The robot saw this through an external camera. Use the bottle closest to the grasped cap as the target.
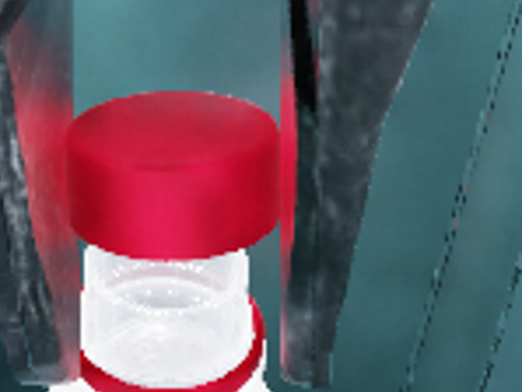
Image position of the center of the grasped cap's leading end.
(173, 207)

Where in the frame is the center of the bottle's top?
(165, 258)

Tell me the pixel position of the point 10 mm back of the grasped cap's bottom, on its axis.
(171, 146)

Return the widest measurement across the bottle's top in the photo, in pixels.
165

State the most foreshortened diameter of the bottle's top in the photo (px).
105

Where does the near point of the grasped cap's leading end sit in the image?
(170, 263)

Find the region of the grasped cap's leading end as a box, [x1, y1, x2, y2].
[66, 163, 281, 263]

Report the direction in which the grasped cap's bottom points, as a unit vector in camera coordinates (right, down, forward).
[0.06, 0.93, 0.37]

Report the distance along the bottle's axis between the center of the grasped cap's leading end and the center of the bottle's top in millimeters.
7.7 mm

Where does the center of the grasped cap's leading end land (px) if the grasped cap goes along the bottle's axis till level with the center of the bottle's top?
(171, 248)

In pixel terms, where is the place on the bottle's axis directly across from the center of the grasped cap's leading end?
(166, 217)

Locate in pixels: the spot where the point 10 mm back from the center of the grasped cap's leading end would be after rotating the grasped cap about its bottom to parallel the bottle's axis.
(174, 151)

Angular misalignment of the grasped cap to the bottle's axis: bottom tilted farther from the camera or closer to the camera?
closer

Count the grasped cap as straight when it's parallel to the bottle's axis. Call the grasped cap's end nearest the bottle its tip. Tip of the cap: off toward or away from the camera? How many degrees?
Toward, 9°

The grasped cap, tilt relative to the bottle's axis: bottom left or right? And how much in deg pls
3° right

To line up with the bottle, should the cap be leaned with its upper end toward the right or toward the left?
Its upper end should be leaned toward the right.

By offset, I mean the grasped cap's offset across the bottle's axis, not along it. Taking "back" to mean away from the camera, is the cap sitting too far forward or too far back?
too far back
